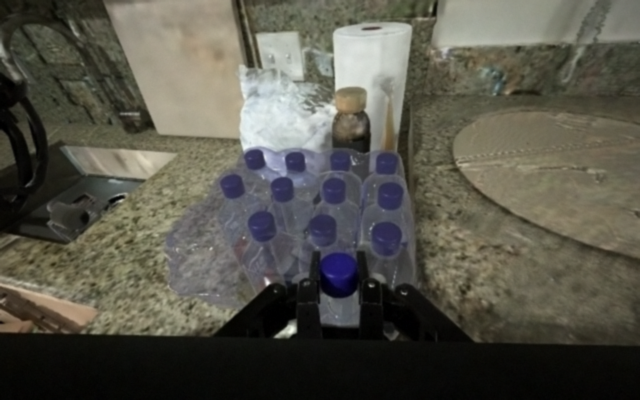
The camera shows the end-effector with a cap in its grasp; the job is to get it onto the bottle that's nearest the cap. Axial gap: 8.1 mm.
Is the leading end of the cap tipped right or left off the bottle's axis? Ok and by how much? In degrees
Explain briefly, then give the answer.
Leading end at [339, 283]
20 mm back along its center line: [337, 263]
If it were straight, that would be at [338, 268]
The difference has a component of 0.2 px left
At about 1.38 px/mm, that's 0.2 / 1.38 = 0.1 mm
Its upper end leans asin(0.1 / 20) = 0° that way
Final answer: 0°
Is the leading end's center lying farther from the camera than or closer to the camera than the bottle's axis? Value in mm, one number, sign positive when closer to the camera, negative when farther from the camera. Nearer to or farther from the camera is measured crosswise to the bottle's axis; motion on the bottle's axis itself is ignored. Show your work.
Leading end at [339, 283], bottle at [343, 291]
Gap along the axis ≈ 8.1 mm
Pushed straight on, it lands at [339, 289]
Its miss has a component of 2.2 px farther from the camera
Scale that way ≈ 1.17 px/mm
Offset = 2.2 / 1.17 = 1.9 mm
Final answer: -1.9
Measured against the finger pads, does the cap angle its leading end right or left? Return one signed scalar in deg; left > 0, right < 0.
-3
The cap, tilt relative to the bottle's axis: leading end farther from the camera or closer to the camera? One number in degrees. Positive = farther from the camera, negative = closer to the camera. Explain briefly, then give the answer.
Leading end at [339, 283]
20 mm back along its center line: [337, 263]
If it were straight, that would be at [338, 268]
The difference has a component of 5.9 px farther from the camera
At about 1.17 px/mm, that's 5.9 / 1.17 = 5.0 mm
Its upper end leans asin(5.0 / 20) = 14° that way, so its leading end points closer to the camera
Final answer: -14
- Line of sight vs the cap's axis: 46°
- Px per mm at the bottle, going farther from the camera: 1.2
